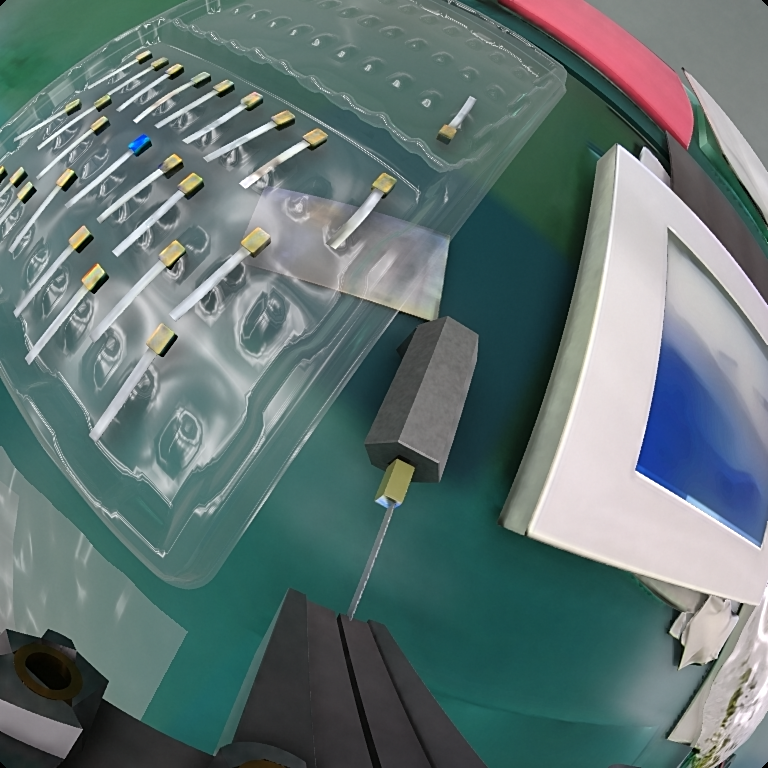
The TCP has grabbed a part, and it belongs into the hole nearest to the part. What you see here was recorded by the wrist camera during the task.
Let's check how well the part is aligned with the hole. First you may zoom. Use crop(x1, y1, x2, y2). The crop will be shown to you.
crop(340, 410, 490, 560)
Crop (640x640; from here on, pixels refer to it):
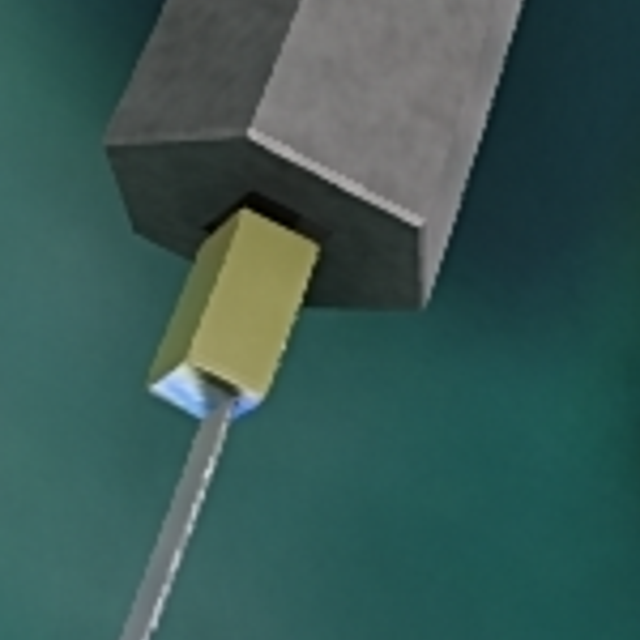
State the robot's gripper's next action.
Swing the part's rear end 2° away from the camera, pivoting on its leading end. Move the part 2.6 mm away from the camera. Then slide it straight in.
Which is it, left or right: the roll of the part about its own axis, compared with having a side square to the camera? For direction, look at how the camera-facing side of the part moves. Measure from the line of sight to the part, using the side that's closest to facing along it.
Right
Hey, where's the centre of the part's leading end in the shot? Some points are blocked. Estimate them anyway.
(260, 242)
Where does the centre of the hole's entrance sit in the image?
(266, 231)
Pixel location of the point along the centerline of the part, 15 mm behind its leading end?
(181, 447)
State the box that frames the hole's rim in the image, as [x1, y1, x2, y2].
[200, 189, 336, 269]
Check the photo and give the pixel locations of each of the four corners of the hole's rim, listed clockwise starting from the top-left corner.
(200, 229), (252, 189), (336, 233), (279, 269)
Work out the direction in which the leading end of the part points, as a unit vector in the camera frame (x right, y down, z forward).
[0.34, -0.73, 0.60]
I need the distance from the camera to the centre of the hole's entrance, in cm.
10.7 cm
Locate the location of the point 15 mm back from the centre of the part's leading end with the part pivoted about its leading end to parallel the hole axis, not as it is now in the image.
(178, 448)
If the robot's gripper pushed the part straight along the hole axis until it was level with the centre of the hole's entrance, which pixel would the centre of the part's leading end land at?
(271, 215)
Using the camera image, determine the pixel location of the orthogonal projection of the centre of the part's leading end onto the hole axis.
(255, 257)
